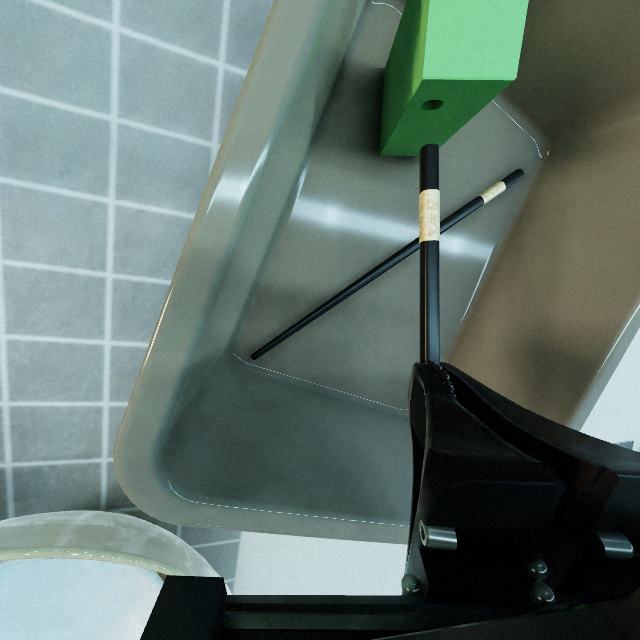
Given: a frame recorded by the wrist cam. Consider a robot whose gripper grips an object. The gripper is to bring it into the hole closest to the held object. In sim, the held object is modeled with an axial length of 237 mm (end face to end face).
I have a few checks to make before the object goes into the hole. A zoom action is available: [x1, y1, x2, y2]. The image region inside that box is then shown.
[350, 50, 540, 240]
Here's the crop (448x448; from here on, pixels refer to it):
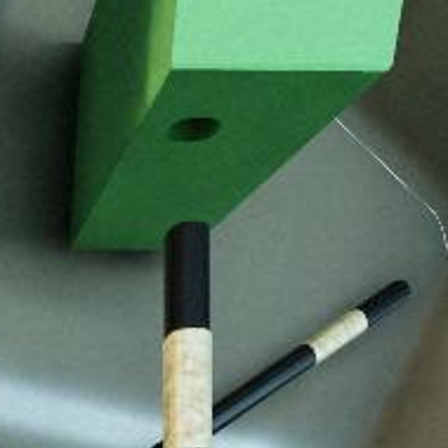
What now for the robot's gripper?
Swing the object's rear end 6° left and 13° away from the camera, pivoting on its leading end. Shift the object 0.7 mm left and 4.9 mm away from the camera. Then slide it straight in.
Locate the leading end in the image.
[186, 230]
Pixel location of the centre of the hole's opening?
[192, 130]
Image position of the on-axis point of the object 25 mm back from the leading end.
[186, 372]
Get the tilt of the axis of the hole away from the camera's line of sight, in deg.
68°
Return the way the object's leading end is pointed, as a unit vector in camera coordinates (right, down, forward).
[0.00, -1.00, 0.00]
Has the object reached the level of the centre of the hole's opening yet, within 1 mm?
no
